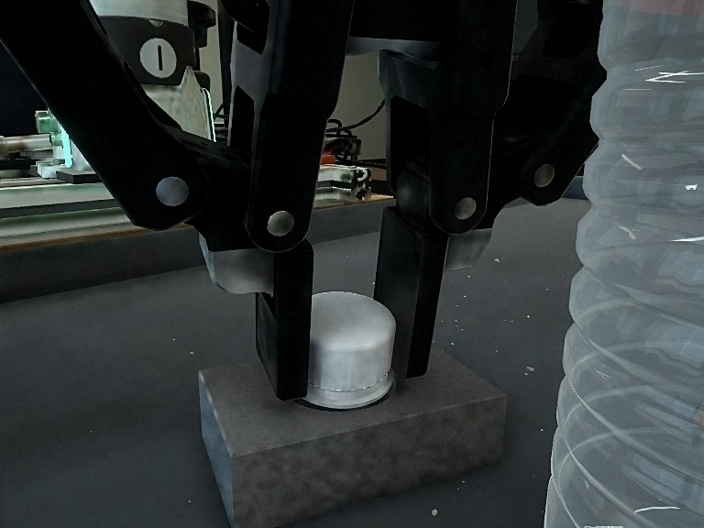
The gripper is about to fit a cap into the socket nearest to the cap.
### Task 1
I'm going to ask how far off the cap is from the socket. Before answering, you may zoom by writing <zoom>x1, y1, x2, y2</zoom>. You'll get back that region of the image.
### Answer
<zoom>260, 260, 460, 460</zoom>
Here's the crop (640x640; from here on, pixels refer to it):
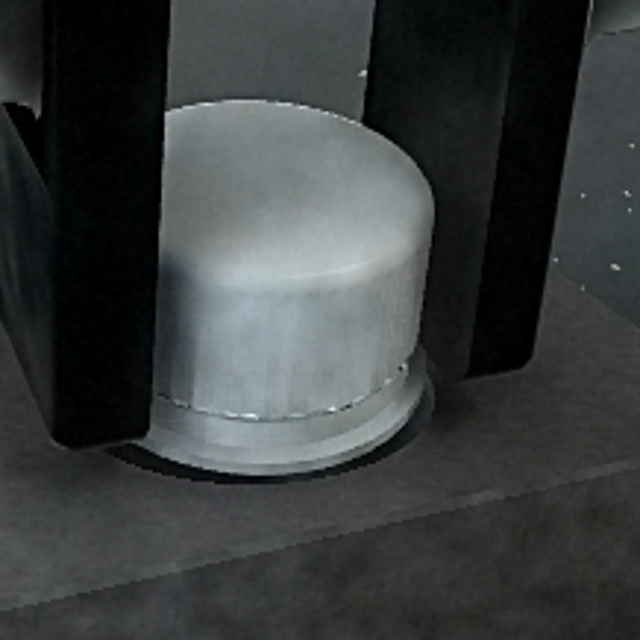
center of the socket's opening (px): (251, 391)
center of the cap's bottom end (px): (248, 360)
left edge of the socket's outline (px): (67, 391)
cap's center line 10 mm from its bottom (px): (257, 252)
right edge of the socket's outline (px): (434, 391)
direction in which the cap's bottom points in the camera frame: [-0.08, 0.89, 0.44]
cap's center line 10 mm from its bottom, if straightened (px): (248, 239)
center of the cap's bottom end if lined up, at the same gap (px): (251, 356)
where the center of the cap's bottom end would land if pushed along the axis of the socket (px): (248, 395)

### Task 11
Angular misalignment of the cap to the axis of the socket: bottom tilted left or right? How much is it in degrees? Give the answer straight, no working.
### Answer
4° left

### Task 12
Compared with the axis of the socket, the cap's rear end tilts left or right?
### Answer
right

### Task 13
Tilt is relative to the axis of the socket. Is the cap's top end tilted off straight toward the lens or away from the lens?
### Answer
Toward the lens, 12 degrees.

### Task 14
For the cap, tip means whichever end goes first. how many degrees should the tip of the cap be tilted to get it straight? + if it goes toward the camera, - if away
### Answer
+12°

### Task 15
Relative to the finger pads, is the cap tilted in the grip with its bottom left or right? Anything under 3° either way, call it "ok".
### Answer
ok

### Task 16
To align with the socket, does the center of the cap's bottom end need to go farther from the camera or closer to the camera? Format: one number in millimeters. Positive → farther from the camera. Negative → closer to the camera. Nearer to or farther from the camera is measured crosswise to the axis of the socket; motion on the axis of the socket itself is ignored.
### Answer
0.7

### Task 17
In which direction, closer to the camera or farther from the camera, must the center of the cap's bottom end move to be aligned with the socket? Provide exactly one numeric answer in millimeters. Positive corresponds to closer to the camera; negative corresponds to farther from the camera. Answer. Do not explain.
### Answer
-0.7
